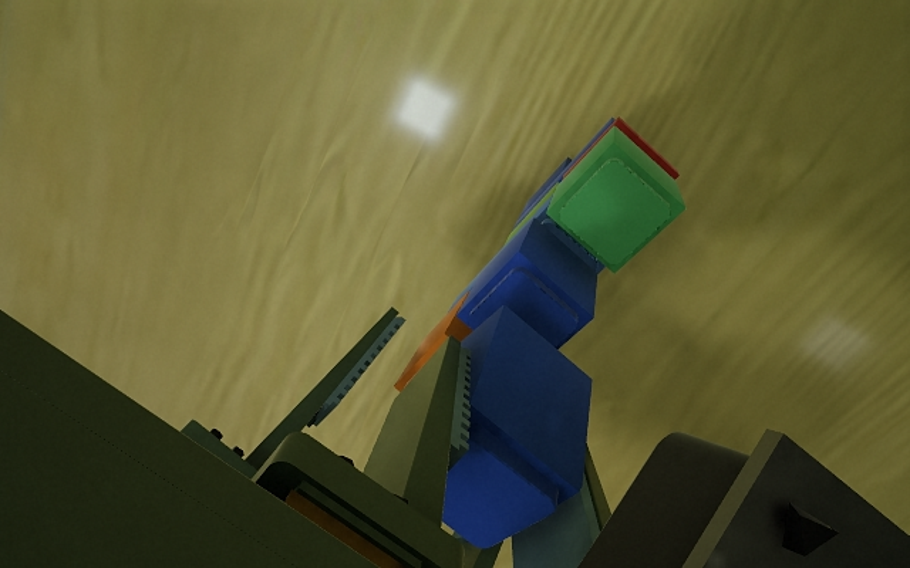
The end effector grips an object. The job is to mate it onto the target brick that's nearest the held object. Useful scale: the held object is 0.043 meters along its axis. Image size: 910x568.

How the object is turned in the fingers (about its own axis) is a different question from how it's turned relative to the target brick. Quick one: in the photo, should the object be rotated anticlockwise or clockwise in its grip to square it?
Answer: It should be rotated anticlockwise in its grip.
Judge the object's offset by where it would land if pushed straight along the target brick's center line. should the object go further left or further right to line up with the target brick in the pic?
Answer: further left
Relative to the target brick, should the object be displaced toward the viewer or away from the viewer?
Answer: Toward the viewer
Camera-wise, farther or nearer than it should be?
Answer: Farther
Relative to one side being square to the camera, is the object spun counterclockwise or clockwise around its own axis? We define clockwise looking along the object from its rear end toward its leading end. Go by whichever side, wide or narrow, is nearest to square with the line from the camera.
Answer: Clockwise
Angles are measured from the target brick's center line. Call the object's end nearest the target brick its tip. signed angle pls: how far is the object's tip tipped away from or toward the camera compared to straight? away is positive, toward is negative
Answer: -8.2°
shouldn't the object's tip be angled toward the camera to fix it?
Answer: no
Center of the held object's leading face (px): (509, 372)
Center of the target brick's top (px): (520, 323)
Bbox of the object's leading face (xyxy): [431, 303, 593, 432]
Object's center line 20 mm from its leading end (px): (495, 422)
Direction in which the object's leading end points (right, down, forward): [0.25, -0.51, 0.83]
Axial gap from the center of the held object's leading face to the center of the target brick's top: 0.0275 m
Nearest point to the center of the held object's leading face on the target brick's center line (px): (506, 366)
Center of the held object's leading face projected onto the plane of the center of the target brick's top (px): (523, 328)
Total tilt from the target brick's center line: 8.4°
